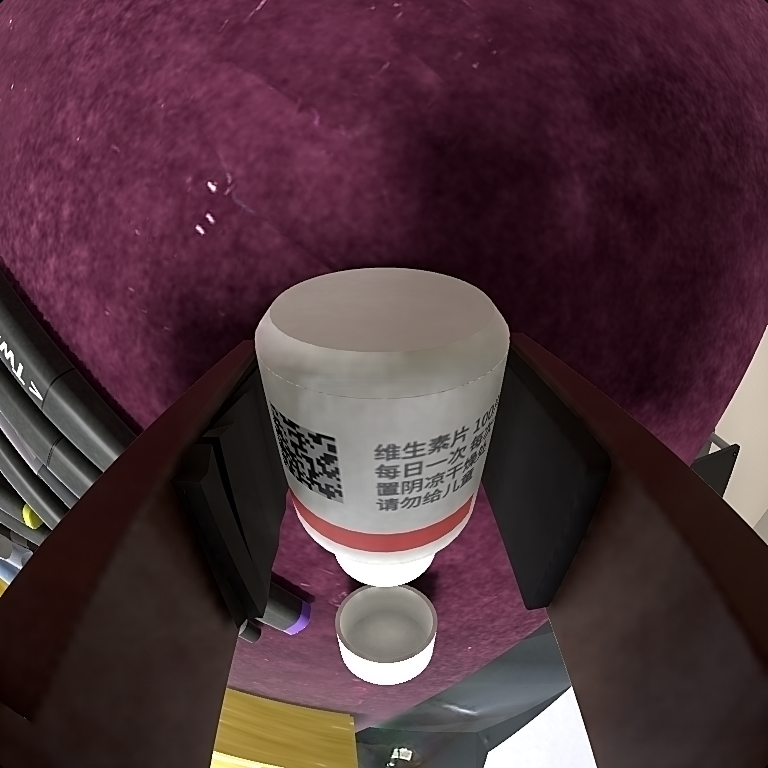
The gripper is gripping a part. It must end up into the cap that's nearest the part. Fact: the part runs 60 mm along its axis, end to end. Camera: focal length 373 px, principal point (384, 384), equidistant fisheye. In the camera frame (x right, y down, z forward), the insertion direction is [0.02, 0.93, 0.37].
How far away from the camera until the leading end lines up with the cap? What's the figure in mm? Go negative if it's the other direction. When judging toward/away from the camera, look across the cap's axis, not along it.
-2

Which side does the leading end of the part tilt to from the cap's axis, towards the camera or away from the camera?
away

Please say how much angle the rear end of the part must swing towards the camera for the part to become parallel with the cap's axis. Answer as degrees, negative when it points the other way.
-12

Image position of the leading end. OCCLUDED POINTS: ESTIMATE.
(385, 541)

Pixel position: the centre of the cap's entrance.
(386, 619)

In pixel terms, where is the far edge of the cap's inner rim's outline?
(385, 585)

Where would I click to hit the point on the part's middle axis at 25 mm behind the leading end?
(384, 472)

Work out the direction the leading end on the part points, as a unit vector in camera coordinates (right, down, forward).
[0.01, 0.83, 0.56]

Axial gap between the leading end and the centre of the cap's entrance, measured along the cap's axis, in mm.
34 mm

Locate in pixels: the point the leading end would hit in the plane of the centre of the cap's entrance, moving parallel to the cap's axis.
(386, 615)

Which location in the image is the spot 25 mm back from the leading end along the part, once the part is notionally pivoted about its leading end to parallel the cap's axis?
(383, 455)
